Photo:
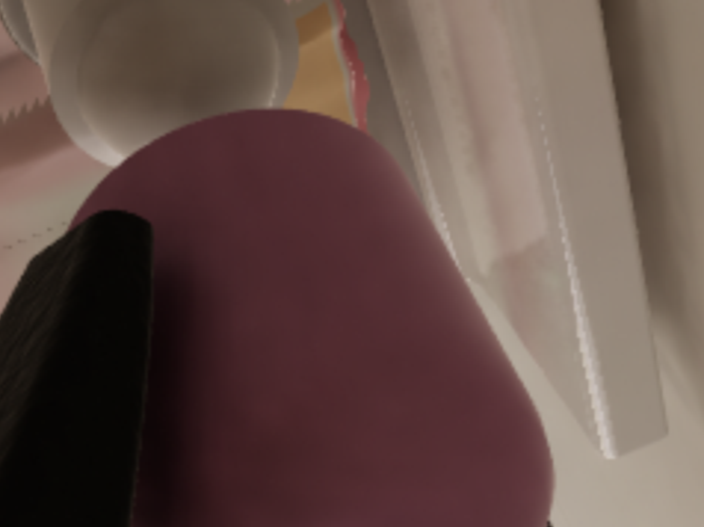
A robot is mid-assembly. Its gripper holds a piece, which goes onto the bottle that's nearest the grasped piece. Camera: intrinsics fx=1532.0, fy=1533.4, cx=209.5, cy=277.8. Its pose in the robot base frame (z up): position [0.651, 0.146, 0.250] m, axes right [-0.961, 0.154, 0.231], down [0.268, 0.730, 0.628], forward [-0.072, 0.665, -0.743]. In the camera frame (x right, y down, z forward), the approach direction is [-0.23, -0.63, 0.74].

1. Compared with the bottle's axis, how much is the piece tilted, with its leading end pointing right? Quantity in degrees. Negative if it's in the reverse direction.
0
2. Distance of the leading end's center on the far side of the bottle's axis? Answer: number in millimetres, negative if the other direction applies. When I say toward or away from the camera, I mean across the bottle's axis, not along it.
-3
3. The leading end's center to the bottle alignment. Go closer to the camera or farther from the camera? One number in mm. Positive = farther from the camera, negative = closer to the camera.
3
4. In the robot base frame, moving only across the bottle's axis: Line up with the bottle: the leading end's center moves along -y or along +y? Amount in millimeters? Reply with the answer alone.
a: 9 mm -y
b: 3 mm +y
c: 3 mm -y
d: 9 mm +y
b
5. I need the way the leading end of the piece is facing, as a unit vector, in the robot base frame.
[0.01, 0.01, -1.00]
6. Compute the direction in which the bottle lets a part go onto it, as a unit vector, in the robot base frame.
[0.00, 0.00, -1.00]
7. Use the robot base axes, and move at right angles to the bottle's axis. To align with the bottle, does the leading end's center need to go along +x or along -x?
-x
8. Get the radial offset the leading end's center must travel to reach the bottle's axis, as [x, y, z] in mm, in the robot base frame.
[-2.0, 3.0, 0.0]
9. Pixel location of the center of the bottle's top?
[197, 122]
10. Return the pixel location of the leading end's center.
[239, 266]
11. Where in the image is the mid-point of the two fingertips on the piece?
[290, 374]
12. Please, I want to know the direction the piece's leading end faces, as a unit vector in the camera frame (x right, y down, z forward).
[-0.24, -0.62, 0.75]
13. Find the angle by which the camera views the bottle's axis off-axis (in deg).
36 deg
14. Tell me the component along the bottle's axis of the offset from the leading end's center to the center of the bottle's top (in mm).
29 mm
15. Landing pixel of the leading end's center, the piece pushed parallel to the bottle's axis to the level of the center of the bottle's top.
[176, 105]
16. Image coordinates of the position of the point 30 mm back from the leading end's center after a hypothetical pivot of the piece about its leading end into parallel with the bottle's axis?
[328, 490]
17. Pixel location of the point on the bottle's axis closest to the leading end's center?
[263, 282]
